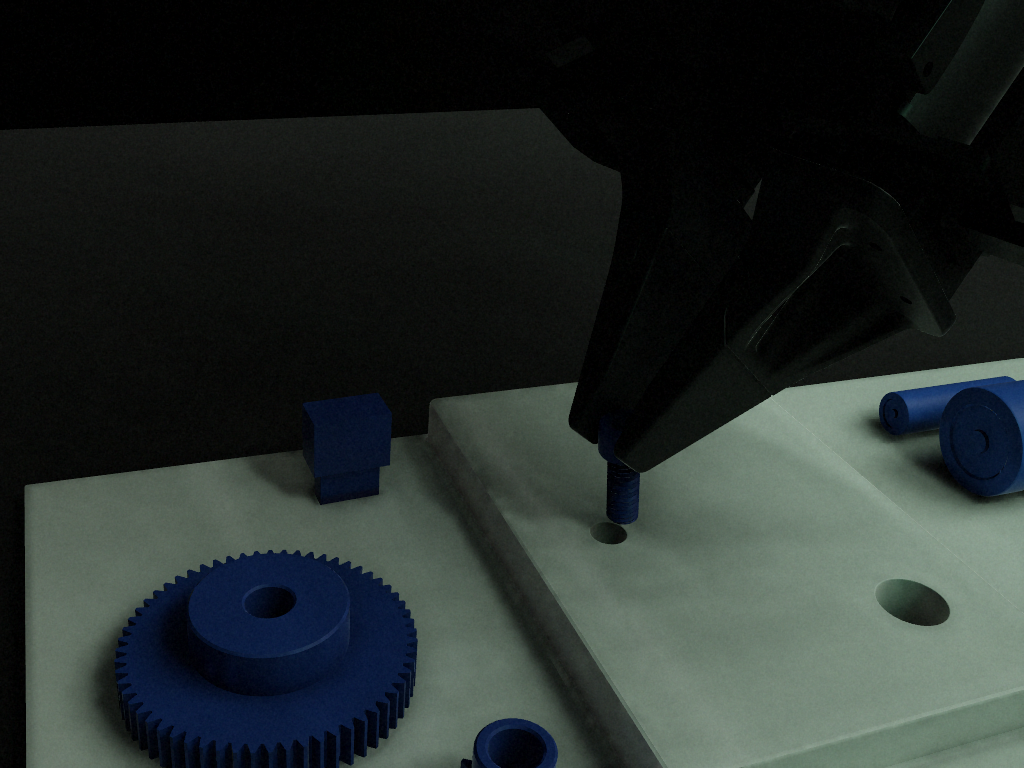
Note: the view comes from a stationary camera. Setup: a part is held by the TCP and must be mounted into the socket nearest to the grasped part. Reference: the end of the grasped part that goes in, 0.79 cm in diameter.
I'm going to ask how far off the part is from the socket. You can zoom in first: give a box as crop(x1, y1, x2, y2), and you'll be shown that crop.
crop(530, 400, 680, 550)
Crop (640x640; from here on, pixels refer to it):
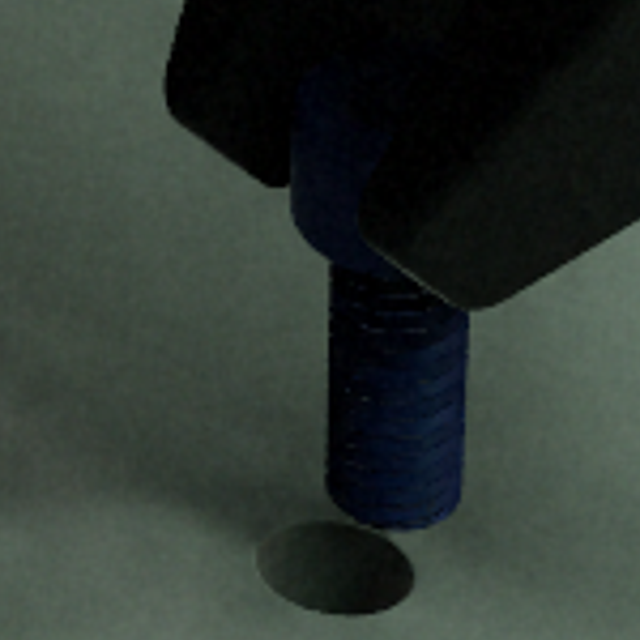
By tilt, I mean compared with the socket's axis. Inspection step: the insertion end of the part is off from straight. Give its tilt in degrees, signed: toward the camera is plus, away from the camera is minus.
-6°
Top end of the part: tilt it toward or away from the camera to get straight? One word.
away
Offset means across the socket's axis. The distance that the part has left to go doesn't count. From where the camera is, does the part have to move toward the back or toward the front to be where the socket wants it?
front
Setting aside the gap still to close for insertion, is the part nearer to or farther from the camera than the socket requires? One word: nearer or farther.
farther
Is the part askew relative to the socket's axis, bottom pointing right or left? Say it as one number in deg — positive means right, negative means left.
6
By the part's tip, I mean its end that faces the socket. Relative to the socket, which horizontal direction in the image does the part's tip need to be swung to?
Left
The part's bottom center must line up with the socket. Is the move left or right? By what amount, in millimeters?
Left, 3 mm
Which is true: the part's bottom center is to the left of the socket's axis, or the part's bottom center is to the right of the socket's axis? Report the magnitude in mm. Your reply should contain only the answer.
Right, 3 mm
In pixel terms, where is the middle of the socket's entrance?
[334, 566]
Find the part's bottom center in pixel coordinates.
[393, 490]
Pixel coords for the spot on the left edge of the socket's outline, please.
[257, 553]
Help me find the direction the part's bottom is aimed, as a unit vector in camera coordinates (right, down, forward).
[0.03, 0.84, 0.55]
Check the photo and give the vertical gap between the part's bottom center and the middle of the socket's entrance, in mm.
5 mm
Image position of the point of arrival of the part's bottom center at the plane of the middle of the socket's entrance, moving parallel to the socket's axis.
[382, 562]
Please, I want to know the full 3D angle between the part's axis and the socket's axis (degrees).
8°
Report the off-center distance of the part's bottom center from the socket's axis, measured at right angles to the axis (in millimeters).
3 mm
